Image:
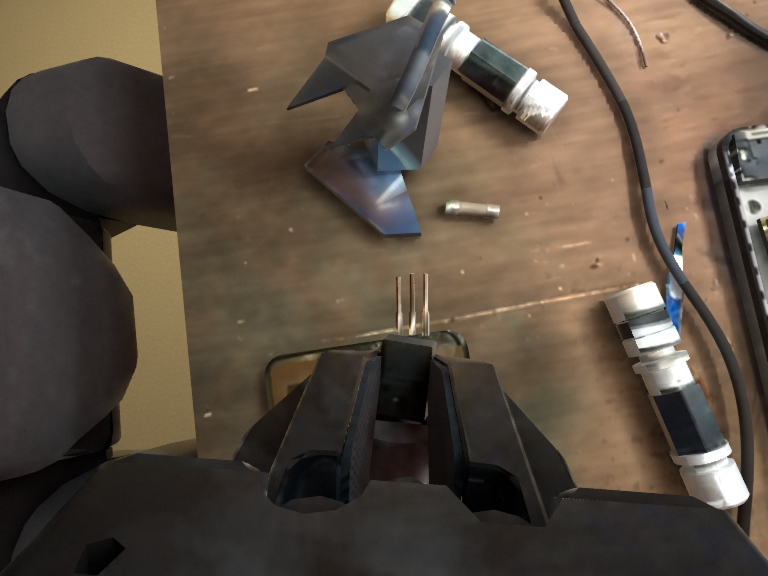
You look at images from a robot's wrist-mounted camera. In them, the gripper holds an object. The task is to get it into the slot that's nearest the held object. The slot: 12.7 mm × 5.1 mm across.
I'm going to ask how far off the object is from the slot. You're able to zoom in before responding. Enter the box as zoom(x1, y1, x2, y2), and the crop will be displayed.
zoom(310, 250, 530, 470)
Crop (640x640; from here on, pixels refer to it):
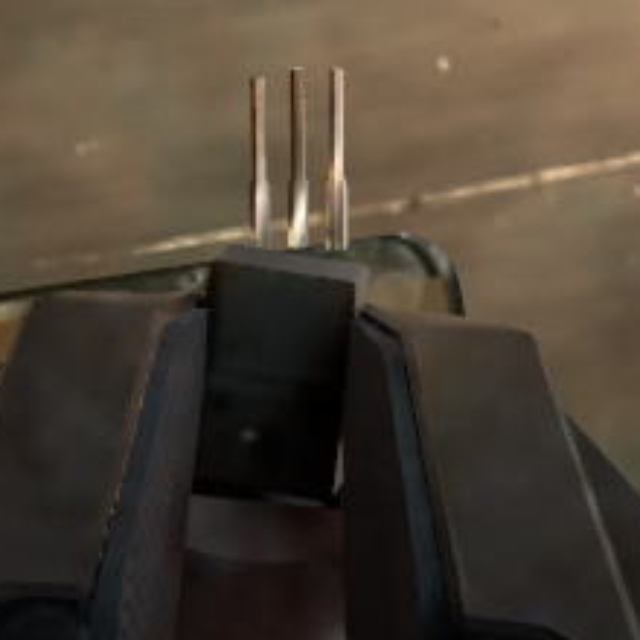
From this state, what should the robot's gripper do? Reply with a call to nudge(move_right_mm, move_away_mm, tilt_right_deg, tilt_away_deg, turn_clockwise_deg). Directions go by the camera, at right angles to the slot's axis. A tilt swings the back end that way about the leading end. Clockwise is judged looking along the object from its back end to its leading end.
nudge(-0.2, -0.2, 0, 0, -13)
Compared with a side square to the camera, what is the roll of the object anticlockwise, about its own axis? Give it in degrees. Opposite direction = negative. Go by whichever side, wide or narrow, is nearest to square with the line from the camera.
-13
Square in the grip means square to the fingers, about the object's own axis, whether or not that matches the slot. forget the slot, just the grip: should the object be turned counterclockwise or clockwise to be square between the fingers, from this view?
counterclockwise
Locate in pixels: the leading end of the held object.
x=263, y=476
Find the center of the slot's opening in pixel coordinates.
x=259, y=485
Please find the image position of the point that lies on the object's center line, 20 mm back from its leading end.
x=284, y=222
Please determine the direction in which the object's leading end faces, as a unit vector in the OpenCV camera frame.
[-0.07, 0.98, 0.20]
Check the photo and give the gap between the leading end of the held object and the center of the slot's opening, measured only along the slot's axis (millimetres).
0.7
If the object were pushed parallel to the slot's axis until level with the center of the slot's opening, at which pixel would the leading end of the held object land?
x=263, y=485
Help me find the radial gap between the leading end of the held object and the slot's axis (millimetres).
0.3
